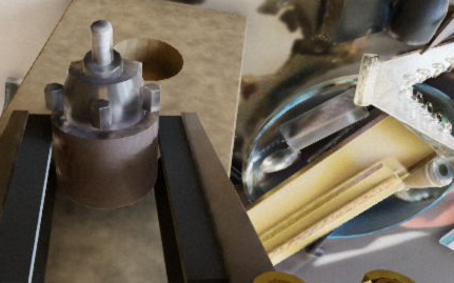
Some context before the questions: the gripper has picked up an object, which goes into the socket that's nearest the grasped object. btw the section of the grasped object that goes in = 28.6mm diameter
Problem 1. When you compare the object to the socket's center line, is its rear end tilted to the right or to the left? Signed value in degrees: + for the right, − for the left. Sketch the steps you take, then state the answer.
Leading end at (107, 182)
30 mm back along its center line: (104, 88)
If it were straight, that would be at (113, 101)
The difference has a component of 10.7 px to the left
At about 3.91 px/mm, that's 10.7 / 3.91 = 2.7 mm
Its rear end leans asin(2.7 / 30) = 5° that way, so its leading end points to the right
=> -5

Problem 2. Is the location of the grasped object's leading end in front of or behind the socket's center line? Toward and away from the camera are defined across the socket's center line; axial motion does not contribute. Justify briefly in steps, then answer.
Leading end at (107, 182), socket at (106, 173)
Gap along the axis ≈ 5.8 mm
Pushed straight in, it lands at (106, 195)
Its miss has a component of 21.7 px toward the viewer
Scale that way ≈ 2.41 px/mm
Offset = 21.7 / 2.41 = 9.0 mm
=> in front

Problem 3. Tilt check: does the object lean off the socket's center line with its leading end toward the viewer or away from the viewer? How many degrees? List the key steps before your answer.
If it were straight, the object would be seen about 43° from end-on
It's seen about 55° from end-on
Its rear end leans 55 - 43 = 12° away from the viewer, so its leading end points toward the viewer
=> toward, 12 degrees

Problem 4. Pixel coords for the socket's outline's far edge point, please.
(109, 140)

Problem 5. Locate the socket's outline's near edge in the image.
(103, 209)

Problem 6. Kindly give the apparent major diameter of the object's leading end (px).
95 px

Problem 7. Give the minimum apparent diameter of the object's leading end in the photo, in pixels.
55 px

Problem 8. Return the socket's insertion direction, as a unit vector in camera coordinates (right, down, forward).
[-0.09, 0.69, 0.72]

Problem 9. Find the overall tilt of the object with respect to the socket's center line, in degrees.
13 degrees
